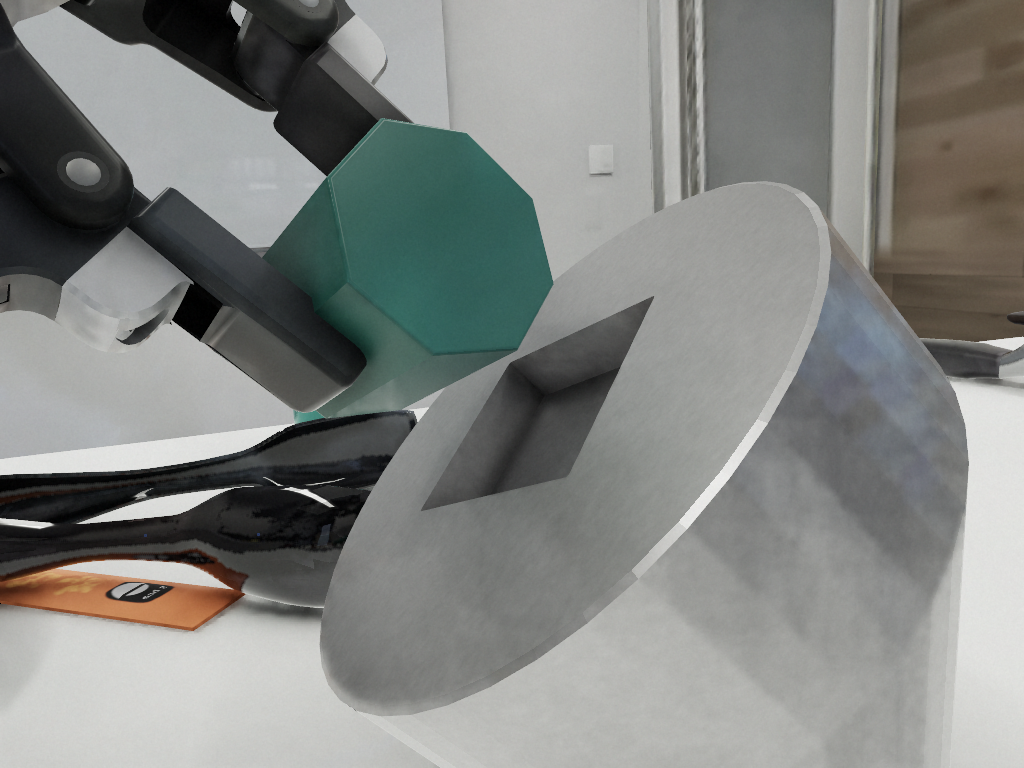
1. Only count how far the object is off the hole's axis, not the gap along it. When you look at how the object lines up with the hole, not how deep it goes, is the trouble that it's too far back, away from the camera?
Yes
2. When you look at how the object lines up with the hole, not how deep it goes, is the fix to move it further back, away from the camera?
No
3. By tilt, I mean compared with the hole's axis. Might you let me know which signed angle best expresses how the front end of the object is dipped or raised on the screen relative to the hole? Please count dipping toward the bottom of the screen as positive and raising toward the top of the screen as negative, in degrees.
-2°
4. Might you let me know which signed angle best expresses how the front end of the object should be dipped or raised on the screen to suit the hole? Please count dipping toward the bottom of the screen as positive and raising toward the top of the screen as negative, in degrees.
+2°
